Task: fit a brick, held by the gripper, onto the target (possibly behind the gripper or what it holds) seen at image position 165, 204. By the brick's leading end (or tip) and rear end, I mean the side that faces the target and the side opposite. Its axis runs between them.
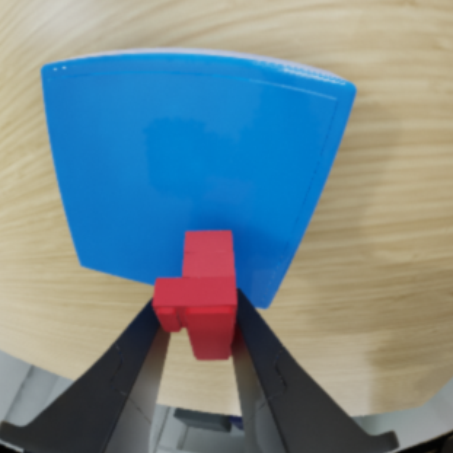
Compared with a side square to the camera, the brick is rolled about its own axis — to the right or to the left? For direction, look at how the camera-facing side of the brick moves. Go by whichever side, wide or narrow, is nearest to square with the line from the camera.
Left

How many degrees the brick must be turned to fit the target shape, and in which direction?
8° clockwise

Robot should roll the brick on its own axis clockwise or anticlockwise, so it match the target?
clockwise

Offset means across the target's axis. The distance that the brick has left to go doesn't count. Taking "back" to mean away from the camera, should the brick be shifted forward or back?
forward

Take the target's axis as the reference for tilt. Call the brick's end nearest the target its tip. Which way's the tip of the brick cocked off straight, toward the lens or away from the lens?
Toward

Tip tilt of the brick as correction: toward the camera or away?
As correction, the tip should be tilted 3° away from the camera.

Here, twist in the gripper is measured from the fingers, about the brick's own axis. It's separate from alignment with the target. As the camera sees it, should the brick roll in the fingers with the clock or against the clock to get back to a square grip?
with the clock

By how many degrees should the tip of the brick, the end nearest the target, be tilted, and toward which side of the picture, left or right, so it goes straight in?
14° to the right

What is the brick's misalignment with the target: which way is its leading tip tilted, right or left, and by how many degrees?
Left, 14 degrees

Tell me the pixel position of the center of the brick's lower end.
(210, 271)

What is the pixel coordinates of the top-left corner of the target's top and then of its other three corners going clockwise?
(37, 64), (354, 89), (267, 315), (79, 267)

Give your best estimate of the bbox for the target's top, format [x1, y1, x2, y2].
[37, 64, 354, 315]

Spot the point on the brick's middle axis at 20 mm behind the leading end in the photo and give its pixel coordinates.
(211, 315)

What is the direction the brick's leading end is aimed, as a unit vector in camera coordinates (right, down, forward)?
[0.01, -0.74, 0.67]

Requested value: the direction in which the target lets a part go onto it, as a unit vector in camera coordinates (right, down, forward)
[0.23, -0.64, 0.74]

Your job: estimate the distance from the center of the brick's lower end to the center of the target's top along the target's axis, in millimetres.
6

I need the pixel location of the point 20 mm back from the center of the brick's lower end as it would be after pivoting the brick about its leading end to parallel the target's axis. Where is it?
(199, 310)

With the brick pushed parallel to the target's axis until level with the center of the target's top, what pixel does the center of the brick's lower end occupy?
(213, 260)
